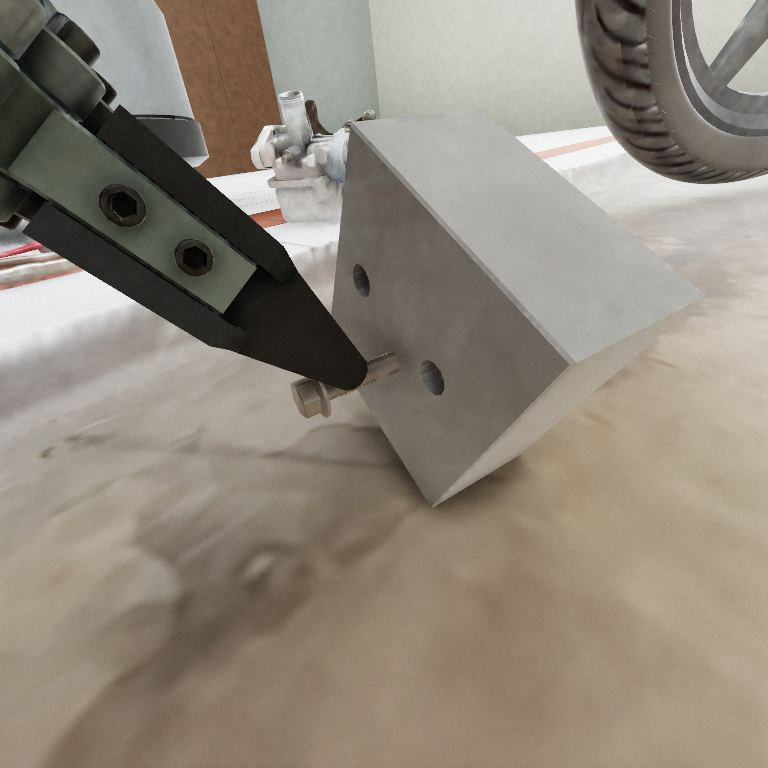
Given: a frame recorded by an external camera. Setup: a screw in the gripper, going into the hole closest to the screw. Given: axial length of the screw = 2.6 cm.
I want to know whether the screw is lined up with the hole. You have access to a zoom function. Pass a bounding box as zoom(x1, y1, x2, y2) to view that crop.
zoom(260, 230, 450, 420)
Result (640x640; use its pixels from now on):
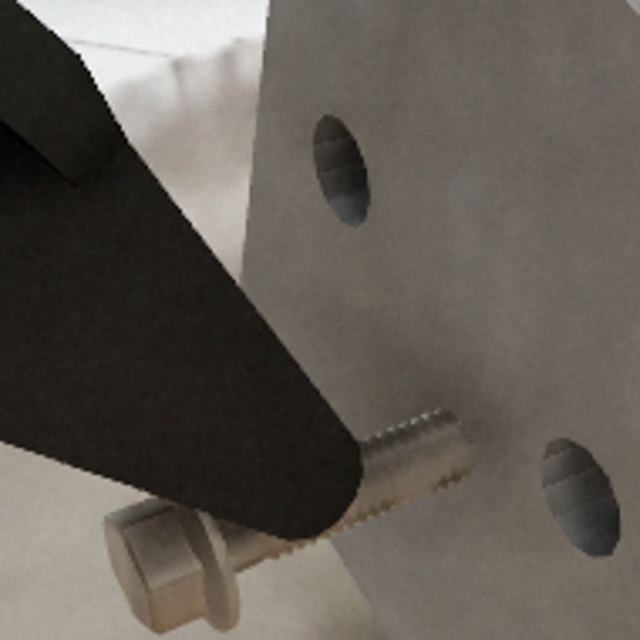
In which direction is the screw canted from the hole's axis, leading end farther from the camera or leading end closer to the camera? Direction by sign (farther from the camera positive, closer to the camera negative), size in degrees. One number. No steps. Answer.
-1
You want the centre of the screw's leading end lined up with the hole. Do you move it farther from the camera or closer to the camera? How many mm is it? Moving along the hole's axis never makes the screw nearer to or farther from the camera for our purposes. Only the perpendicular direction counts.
Closer, 7.1 mm
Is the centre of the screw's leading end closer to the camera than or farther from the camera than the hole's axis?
Farther
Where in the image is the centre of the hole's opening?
[579, 498]
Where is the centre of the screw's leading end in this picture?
[457, 442]
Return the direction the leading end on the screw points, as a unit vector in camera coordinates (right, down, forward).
[0.85, -0.36, 0.40]
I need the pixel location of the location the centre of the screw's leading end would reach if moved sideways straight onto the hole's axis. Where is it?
[538, 516]
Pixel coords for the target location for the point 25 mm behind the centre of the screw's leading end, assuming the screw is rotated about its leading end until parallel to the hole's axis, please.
[147, 566]
